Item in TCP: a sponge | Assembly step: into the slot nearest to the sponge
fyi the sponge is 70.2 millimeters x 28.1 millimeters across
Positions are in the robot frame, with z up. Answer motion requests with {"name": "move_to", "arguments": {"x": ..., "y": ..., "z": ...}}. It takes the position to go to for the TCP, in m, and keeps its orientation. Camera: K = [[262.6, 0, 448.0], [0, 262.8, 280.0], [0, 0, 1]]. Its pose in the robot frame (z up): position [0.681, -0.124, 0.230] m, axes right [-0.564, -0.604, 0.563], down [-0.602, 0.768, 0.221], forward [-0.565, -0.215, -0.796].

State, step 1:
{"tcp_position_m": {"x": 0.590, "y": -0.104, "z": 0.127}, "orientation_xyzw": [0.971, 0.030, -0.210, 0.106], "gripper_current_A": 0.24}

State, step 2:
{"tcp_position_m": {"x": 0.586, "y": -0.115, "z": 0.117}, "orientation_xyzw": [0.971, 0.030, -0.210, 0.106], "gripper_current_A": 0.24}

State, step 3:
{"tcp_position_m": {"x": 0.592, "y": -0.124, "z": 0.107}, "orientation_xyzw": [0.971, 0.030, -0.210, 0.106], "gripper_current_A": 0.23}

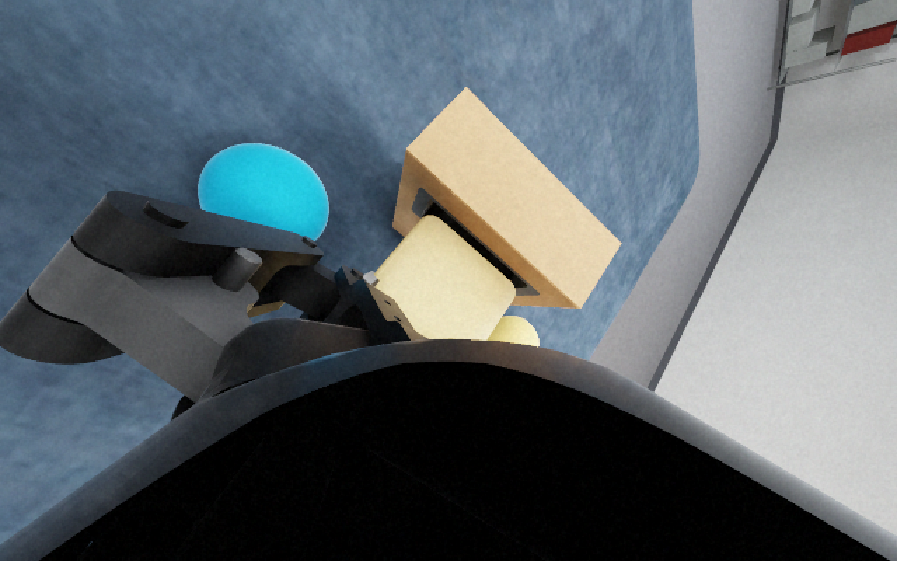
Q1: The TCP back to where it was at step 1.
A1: {"name": "move_to", "arguments": {"x": 0.590, "y": -0.104, "z": 0.127}}

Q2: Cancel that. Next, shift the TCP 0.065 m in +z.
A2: {"name": "move_to", "arguments": {"x": 0.592, "y": -0.124, "z": 0.172}}
